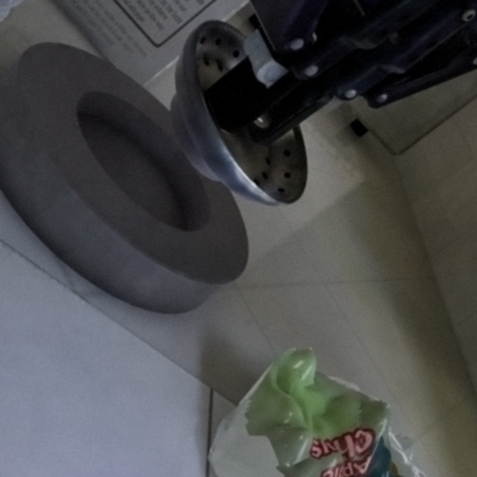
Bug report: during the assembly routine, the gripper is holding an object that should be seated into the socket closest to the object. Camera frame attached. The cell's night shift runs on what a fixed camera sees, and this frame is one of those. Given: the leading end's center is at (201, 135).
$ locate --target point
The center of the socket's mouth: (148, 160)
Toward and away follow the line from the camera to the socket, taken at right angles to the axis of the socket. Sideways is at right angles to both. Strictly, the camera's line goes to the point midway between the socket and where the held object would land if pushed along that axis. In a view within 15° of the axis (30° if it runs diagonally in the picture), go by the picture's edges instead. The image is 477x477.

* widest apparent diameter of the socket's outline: 180 px
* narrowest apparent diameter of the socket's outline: 71 px
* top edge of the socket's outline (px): (86, 92)
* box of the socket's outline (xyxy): [77, 91, 210, 231]
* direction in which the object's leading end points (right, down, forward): [-0.91, 0.35, 0.24]
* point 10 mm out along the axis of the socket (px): (166, 146)
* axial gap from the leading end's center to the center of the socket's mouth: 27.5 mm
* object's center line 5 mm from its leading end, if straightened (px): (211, 128)
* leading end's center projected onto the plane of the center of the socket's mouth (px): (152, 175)
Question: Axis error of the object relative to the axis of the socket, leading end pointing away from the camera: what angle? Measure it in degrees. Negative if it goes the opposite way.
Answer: 9
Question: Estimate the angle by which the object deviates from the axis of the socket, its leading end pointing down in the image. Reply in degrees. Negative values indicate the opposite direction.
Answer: -13
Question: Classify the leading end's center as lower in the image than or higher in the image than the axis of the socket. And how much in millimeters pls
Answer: 5.4 mm lower
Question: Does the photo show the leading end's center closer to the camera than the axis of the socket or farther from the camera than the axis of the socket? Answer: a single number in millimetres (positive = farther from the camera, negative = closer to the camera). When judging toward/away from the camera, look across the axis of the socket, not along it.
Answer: -7.0
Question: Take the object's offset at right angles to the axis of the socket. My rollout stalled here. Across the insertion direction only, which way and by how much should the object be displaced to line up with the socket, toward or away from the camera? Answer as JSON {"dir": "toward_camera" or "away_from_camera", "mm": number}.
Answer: {"dir": "away_from_camera", "mm": 7.0}
